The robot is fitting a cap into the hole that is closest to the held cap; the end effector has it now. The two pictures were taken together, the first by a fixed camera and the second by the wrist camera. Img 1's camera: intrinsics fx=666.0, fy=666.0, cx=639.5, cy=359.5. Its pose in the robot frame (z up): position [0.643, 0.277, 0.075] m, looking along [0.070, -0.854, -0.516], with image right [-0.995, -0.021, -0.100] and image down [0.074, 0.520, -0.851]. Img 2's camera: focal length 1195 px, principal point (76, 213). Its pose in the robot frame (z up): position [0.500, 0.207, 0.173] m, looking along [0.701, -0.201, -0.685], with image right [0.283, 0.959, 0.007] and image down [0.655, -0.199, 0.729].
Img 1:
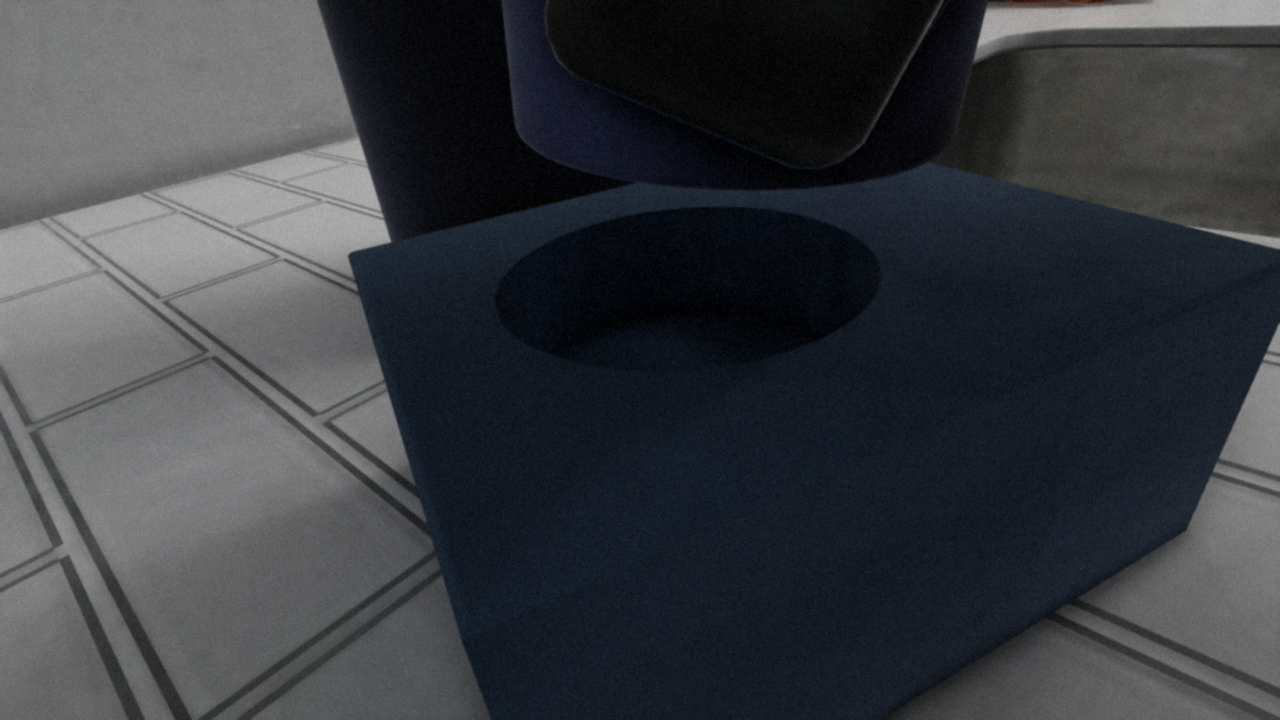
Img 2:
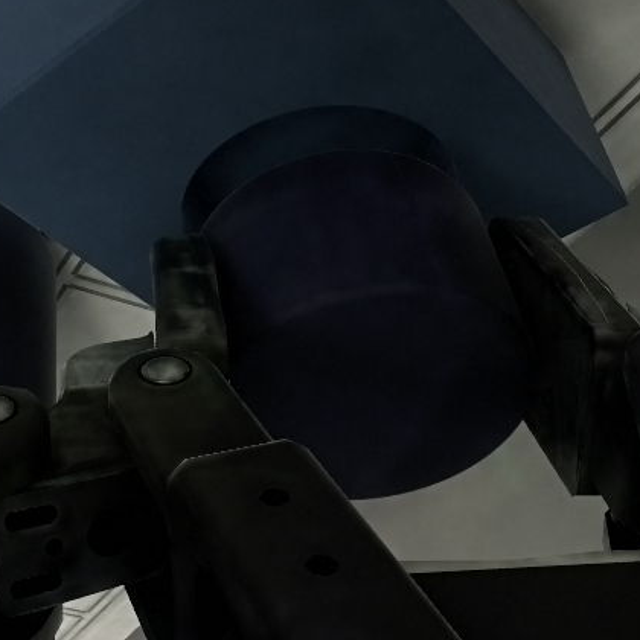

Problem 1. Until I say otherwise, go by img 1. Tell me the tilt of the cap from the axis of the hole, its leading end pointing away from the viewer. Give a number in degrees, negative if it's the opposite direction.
1
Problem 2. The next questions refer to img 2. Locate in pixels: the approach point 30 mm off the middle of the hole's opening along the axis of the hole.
(349, 362)
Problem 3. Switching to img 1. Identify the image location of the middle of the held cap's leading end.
(727, 125)
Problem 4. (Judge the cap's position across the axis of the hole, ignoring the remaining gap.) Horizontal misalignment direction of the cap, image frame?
right
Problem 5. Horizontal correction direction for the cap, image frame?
left
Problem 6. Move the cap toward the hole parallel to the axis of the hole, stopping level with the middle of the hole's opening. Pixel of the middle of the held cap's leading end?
(731, 268)
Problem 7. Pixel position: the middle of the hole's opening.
(682, 269)
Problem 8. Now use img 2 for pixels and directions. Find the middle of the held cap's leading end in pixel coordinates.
(334, 260)
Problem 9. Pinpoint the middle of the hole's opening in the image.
(318, 208)
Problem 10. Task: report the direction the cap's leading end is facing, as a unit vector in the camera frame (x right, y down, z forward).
[-0.01, -0.66, 0.75]
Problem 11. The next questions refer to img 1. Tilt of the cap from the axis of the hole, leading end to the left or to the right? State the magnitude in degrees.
5° left
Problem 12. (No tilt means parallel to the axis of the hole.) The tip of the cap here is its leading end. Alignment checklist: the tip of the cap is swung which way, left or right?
left
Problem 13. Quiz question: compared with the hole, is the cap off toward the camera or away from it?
Toward it
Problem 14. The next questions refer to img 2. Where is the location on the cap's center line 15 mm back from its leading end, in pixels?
(353, 336)
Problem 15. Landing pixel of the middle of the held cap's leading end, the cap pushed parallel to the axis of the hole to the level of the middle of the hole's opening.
(318, 183)
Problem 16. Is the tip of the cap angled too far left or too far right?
Too far left
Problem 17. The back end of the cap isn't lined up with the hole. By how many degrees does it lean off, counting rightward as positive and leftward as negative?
+2°
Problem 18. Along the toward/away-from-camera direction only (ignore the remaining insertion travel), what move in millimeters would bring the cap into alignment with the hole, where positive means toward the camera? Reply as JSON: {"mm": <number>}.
{"mm": -5.6}
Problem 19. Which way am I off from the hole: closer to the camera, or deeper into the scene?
Closer to the camera.
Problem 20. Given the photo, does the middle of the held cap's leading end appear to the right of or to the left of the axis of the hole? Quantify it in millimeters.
0.8 mm right
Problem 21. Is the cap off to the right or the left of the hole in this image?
The right
